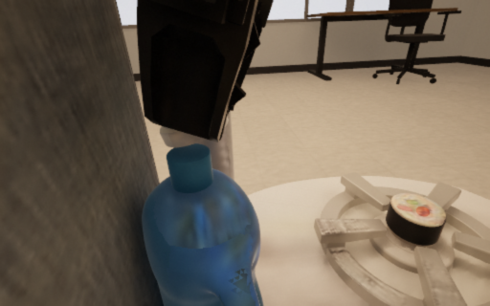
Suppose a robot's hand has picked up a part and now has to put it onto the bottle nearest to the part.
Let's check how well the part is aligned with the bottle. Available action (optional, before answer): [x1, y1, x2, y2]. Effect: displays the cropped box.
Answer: [150, 70, 250, 170]
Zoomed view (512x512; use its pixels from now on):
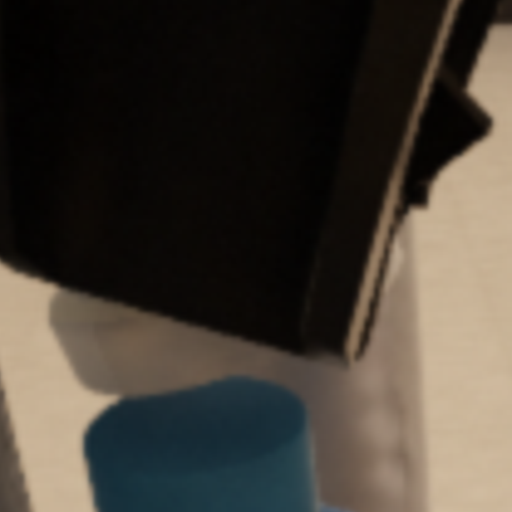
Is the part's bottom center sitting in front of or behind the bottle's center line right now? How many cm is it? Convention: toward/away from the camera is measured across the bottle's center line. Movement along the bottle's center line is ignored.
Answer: behind, 0.90 cm
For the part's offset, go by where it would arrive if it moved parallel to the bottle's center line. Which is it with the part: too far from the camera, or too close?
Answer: Too far from the camera, 9.0 mm.
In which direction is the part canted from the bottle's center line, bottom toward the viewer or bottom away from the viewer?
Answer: toward
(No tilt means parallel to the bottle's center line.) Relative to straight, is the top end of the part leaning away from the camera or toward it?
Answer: It leans 5 degrees away from the camera.
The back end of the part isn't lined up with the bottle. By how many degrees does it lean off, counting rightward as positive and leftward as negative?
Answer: -15°
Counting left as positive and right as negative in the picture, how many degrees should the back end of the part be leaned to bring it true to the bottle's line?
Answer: -15°
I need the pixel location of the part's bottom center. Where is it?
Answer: (242, 315)
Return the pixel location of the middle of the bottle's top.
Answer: (196, 419)
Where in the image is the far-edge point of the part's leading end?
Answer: (236, 271)
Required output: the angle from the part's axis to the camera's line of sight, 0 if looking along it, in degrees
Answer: 73°
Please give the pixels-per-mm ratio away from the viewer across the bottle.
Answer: 6.3
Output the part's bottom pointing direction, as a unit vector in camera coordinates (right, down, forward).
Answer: [0.30, 0.86, 0.42]
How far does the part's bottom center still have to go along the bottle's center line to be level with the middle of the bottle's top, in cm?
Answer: 0.37 cm
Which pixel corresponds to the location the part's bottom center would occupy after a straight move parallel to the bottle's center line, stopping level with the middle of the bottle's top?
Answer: (248, 360)
